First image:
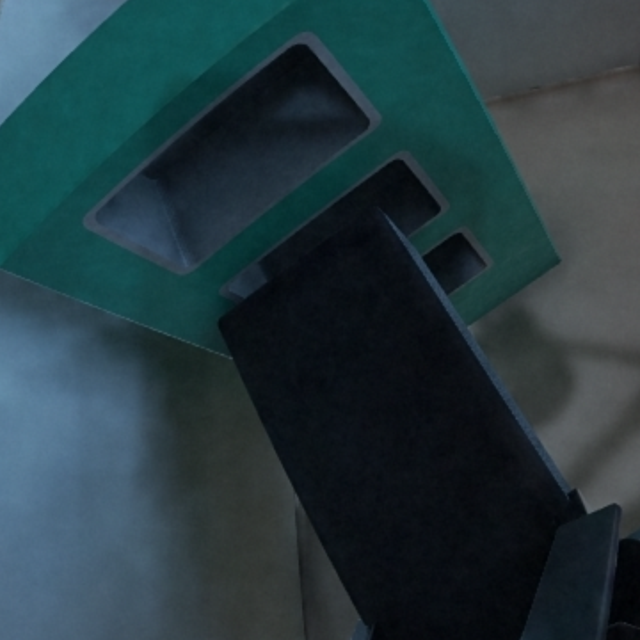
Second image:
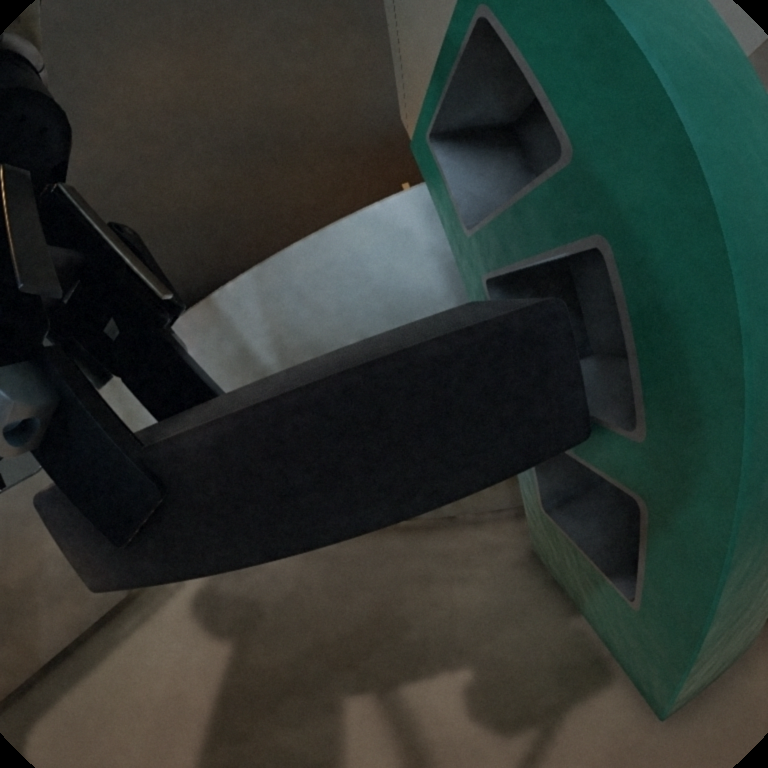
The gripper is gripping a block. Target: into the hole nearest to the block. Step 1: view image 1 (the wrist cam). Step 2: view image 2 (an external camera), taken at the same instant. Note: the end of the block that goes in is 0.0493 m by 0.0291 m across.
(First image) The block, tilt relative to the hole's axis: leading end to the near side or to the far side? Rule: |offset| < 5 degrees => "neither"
neither

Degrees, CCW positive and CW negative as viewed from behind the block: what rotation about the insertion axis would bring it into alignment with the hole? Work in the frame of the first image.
2°

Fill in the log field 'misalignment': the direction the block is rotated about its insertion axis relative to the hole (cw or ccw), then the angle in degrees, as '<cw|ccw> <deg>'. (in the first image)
cw 2

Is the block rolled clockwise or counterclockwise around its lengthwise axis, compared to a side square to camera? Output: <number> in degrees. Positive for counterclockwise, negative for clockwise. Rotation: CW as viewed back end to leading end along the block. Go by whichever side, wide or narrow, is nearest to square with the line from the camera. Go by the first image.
13

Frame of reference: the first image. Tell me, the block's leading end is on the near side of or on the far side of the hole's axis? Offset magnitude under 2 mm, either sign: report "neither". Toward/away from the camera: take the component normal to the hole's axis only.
Far side

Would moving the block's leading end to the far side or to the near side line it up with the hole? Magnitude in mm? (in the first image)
7 mm to the near side

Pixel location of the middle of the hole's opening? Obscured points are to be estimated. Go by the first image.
x=338, y=246

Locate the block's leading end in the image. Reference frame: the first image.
x=316, y=279

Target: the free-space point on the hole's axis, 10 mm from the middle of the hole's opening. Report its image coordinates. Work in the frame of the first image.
x=356, y=277

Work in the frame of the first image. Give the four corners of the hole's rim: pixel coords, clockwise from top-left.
x=224, y=288, x=399, y=155, x=443, y=210, x=290, y=321

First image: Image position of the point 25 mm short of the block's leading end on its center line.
x=359, y=358

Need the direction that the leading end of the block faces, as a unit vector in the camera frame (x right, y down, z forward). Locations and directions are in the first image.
[-0.49, -0.79, 0.38]

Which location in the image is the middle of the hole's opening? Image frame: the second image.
x=546, y=336

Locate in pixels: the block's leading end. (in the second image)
x=527, y=354

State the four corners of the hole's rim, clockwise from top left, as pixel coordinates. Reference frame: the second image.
x=484, y=279, x=599, y=242, x=637, y=435, x=515, y=384

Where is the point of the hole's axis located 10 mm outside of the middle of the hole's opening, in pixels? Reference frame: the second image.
x=506, y=351

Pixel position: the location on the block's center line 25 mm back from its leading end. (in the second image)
x=433, y=391

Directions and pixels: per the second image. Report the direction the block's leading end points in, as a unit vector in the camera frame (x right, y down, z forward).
[0.94, -0.35, 0.02]

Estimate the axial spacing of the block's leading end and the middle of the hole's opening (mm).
1

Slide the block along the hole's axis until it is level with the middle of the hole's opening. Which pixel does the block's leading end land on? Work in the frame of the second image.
x=530, y=353

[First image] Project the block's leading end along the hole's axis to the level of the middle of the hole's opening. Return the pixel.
x=315, y=277
